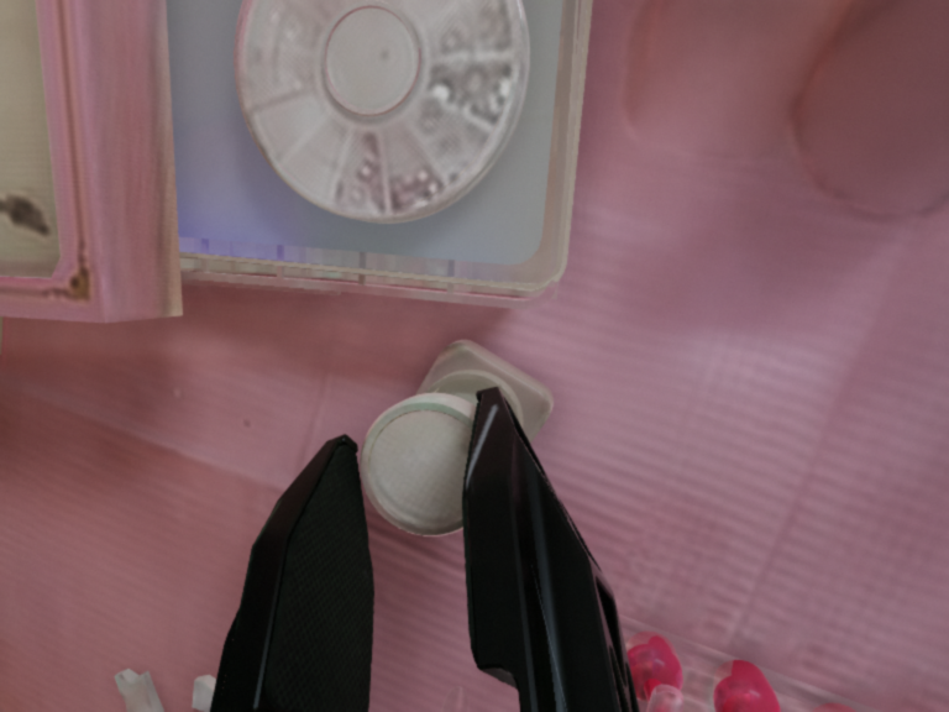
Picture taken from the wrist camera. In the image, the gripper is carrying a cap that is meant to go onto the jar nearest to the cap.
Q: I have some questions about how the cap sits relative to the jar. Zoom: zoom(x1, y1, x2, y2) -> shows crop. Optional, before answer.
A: zoom(350, 360, 590, 600)
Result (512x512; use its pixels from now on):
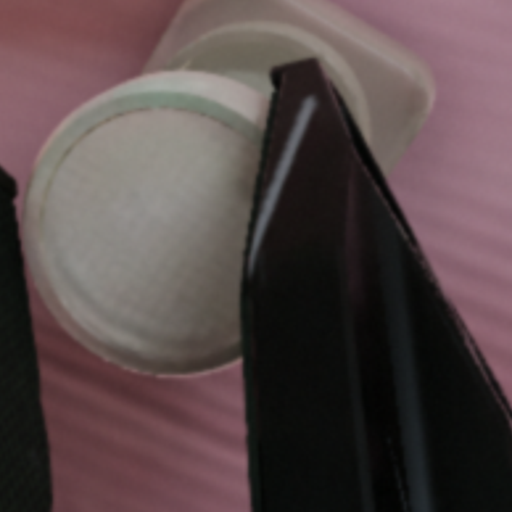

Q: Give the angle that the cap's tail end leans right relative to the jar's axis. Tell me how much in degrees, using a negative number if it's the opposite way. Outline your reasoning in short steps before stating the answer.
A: Leading end at (183, 214)
10 mm back along its center line: (153, 247)
If it were straight, that would be at (151, 249)
The difference has a component of 2.4 px right
At about 10.05 px/mm, that's 2.4 / 10.05 = 0.2 mm
Its tail end leans asin(0.2 / 10) = 1° that way, so its leading end points left
Answer: 1

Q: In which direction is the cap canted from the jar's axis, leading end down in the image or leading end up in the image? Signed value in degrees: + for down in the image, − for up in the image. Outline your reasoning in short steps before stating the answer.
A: Leading end at (183, 214)
10 mm back along its center line: (153, 247)
If it were straight, that would be at (151, 249)
The difference has a component of 1.8 px up in the image
At about 10.06 px/mm, that's 1.8 / 10.06 = 0.2 mm
Its tail end leans asin(0.2 / 10) = 1° that way, so its leading end points down in the image
Answer: 1

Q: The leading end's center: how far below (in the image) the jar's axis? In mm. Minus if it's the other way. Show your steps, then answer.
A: Leading end at (183, 214), jar at (248, 139)
Gap along the axis ≈ 9.6 mm
Pushed straight on, it lands at (209, 185)
Its miss has a component of 48.1 px down in the image
Scale that way ≈ 8.73 px/mm
Offset = 48.1 / 8.73 = 5.5 mm
Answer: 5.5
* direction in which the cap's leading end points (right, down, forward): [0.21, -0.13, 0.97]
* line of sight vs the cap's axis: 25°
